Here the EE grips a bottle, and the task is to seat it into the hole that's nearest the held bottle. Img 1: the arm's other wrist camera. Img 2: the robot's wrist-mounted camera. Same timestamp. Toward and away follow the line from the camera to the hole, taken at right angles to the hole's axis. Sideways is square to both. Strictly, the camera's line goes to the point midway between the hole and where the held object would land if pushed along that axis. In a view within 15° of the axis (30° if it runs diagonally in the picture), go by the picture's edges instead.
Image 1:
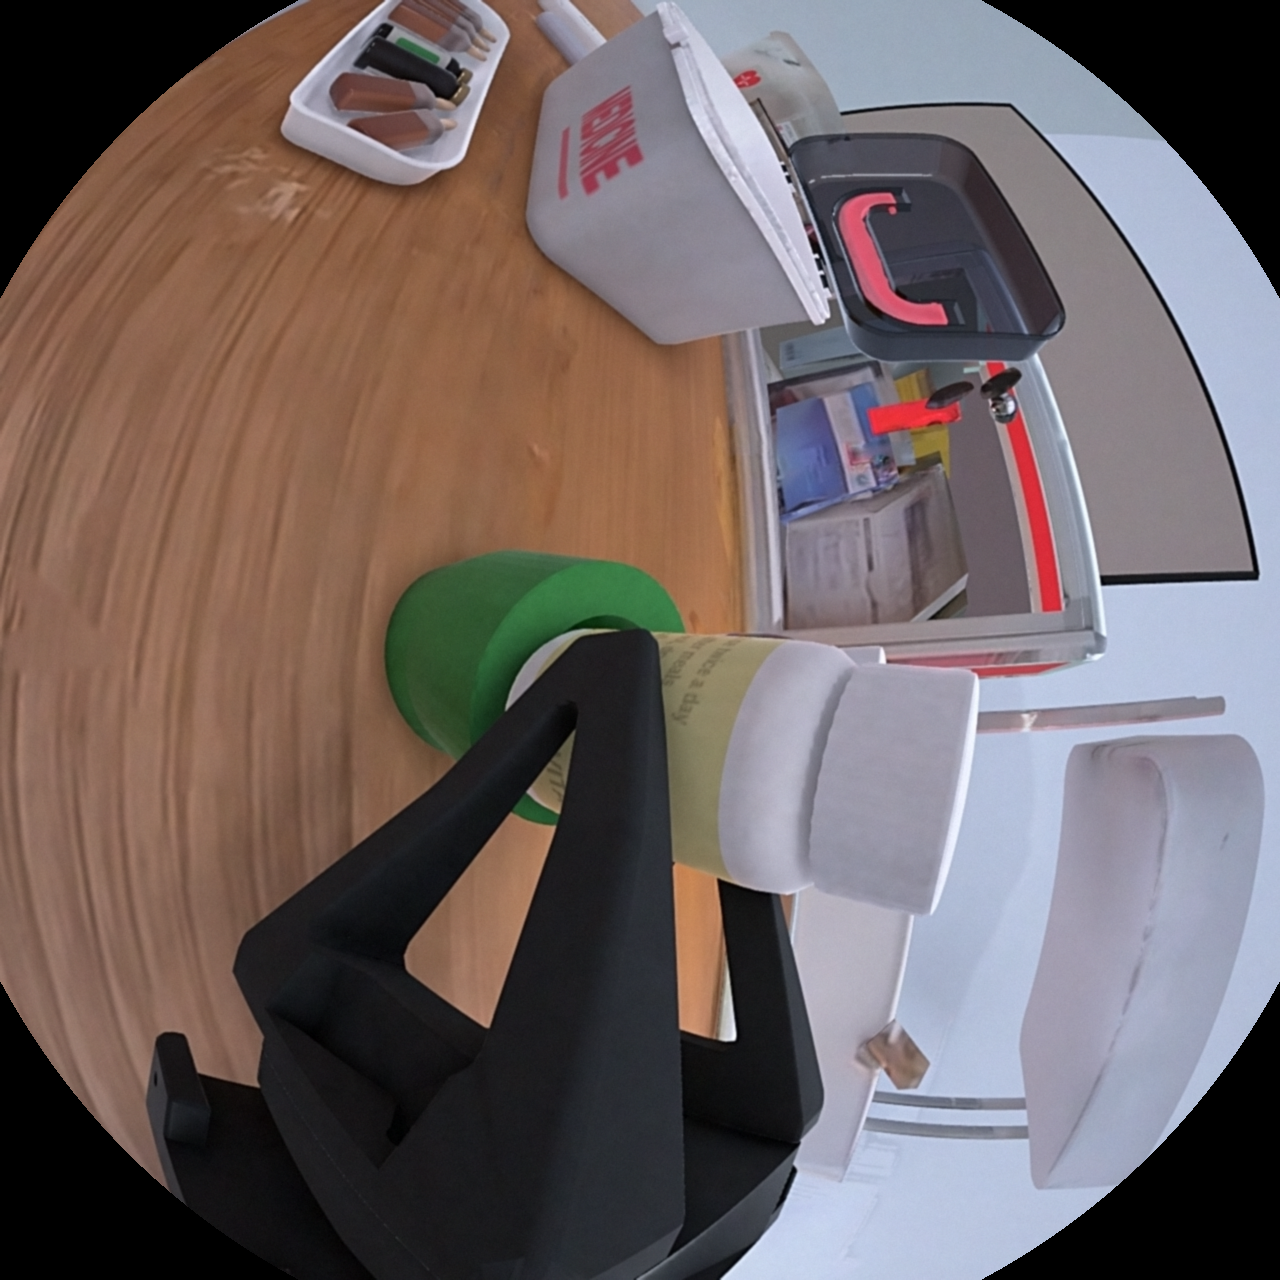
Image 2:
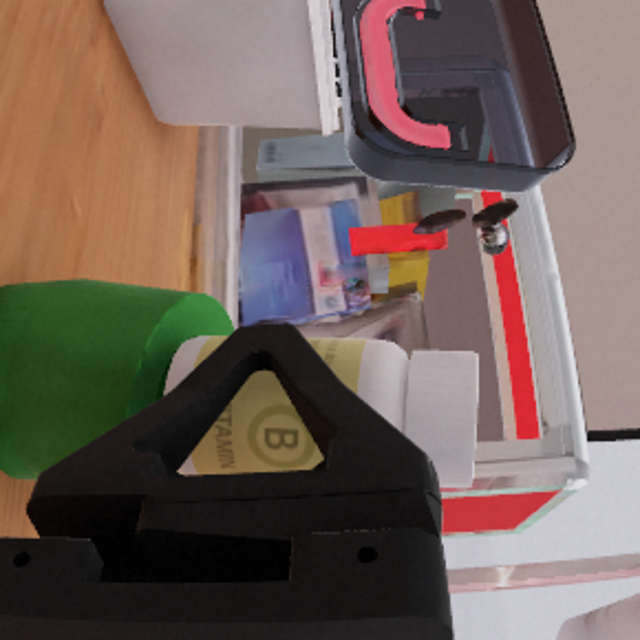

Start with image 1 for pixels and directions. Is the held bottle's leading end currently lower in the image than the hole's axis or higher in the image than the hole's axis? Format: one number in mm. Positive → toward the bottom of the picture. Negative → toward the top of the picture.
+6.0
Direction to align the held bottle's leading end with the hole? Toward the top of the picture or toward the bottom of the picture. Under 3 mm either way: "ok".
up
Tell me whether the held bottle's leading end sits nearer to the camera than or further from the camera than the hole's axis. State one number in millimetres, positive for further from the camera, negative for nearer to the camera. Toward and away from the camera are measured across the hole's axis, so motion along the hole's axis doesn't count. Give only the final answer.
-8.5
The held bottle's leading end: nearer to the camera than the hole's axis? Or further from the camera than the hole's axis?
nearer
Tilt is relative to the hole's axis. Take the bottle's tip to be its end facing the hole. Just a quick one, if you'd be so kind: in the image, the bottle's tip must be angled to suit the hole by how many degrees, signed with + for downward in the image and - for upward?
-10°
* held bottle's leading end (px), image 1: (572, 719)
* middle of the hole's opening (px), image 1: (598, 702)
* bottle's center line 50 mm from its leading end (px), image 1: (797, 768)
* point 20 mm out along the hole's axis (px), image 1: (661, 730)
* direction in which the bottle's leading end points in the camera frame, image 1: [-0.75, -0.05, 0.66]
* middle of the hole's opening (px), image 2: (190, 406)
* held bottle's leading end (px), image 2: (186, 406)
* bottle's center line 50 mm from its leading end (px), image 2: (374, 416)
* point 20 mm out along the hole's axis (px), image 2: (255, 419)
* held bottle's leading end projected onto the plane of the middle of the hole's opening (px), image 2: (172, 403)
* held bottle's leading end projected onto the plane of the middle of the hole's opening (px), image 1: (560, 713)
